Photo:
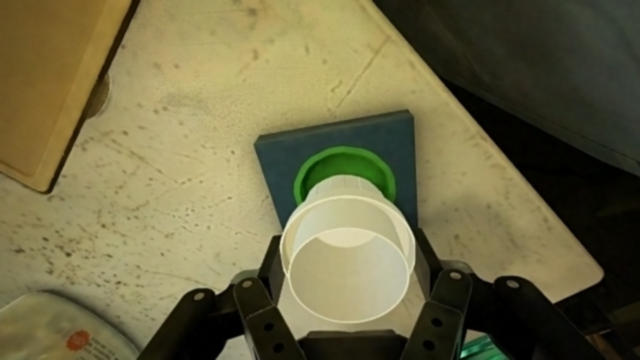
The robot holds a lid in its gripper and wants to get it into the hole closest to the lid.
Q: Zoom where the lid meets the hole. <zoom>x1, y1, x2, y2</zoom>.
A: <zoom>180, 60, 450, 330</zoom>
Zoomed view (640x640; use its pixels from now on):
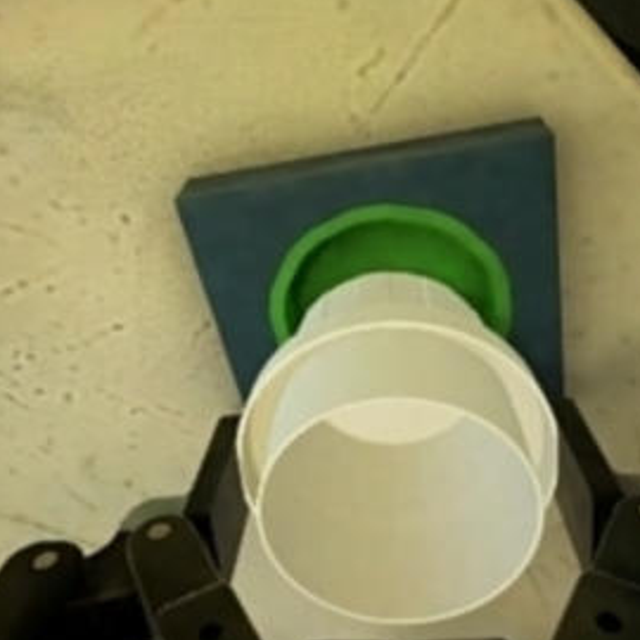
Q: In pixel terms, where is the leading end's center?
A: (390, 362)
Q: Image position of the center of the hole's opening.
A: (389, 316)
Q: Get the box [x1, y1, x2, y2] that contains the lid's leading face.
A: [291, 270, 489, 443]
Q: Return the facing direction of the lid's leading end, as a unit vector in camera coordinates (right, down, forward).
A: [0.06, -0.38, 0.92]
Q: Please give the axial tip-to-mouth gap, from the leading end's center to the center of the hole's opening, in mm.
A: 5
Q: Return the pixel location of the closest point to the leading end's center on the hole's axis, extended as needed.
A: (389, 325)
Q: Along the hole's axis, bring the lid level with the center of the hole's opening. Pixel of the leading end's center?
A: (389, 352)
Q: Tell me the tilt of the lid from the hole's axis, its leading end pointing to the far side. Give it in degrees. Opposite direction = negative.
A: 7
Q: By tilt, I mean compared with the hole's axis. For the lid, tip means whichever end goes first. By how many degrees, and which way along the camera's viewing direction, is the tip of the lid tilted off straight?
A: 7° away from the camera
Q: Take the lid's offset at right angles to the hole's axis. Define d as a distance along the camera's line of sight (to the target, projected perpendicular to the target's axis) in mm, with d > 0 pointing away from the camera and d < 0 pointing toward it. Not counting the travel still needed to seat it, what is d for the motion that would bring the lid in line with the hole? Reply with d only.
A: -13
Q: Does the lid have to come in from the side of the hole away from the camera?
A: Yes
